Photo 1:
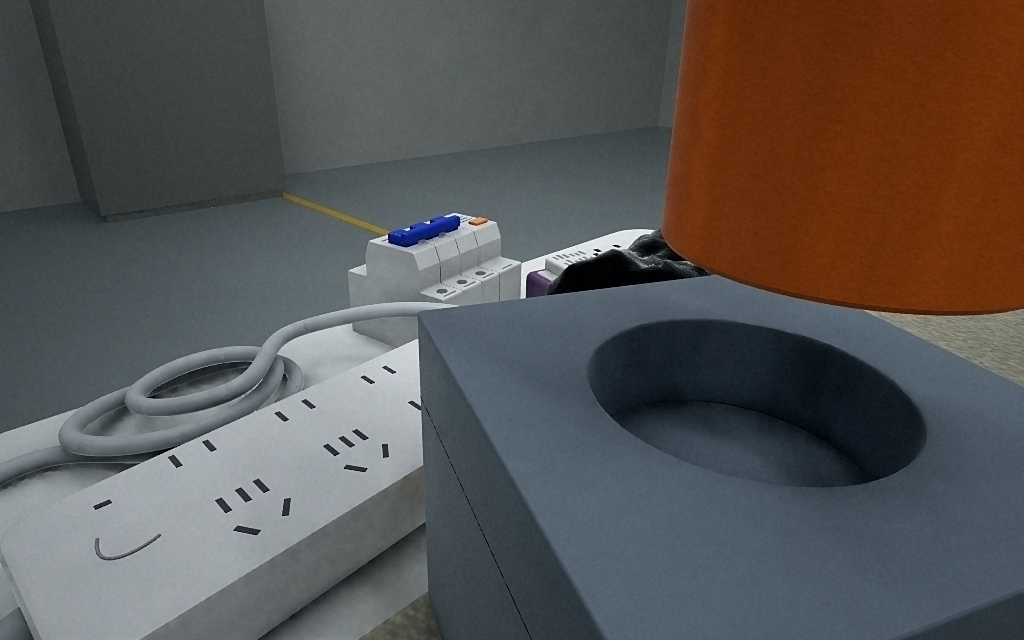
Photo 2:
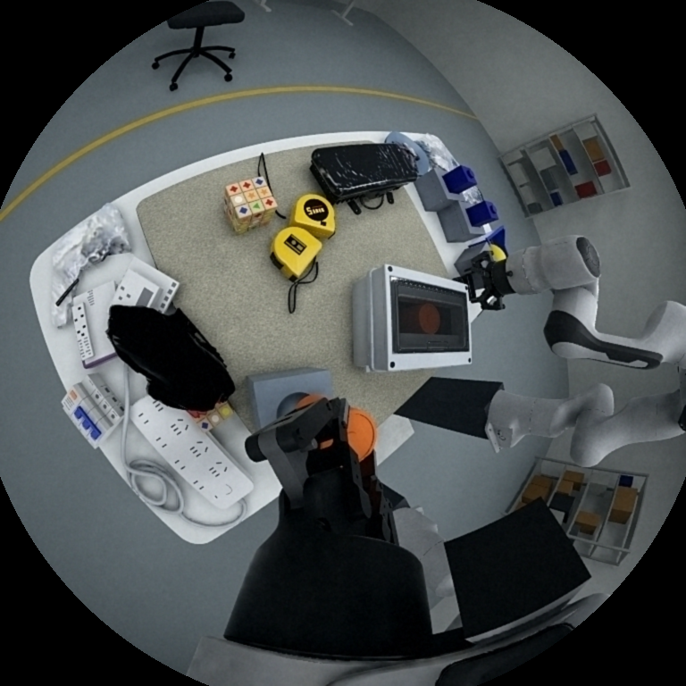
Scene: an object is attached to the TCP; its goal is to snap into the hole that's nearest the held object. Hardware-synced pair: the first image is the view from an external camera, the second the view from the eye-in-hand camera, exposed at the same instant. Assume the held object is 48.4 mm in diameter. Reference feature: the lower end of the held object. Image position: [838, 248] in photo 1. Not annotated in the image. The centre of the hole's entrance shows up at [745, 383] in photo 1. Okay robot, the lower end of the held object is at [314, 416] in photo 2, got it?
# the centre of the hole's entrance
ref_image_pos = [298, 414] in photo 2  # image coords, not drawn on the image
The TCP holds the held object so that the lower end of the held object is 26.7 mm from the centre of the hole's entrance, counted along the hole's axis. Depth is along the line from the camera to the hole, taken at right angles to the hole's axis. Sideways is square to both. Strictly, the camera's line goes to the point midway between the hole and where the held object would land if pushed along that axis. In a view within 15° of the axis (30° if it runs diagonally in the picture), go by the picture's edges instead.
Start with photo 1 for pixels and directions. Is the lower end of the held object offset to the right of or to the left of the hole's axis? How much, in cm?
right, 0.85 cm

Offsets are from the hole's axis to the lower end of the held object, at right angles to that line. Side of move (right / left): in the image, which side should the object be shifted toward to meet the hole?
Left

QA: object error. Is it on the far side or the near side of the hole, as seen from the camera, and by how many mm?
Near side, 5.1 mm

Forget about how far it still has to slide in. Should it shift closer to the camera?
No

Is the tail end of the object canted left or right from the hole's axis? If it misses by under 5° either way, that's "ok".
ok

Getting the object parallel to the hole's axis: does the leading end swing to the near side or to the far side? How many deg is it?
far side, 1°
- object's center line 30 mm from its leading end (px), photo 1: [893, 8]
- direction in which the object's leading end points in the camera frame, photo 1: [-0.02, 0.92, 0.40]
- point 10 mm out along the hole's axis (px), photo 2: [301, 416]
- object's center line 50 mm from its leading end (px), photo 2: [334, 429]
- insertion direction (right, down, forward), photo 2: [-0.46, 0.04, 0.89]
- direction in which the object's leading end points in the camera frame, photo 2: [-0.44, 0.04, 0.90]
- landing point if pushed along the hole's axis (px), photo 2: [306, 411]
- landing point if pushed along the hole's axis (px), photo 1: [797, 411]
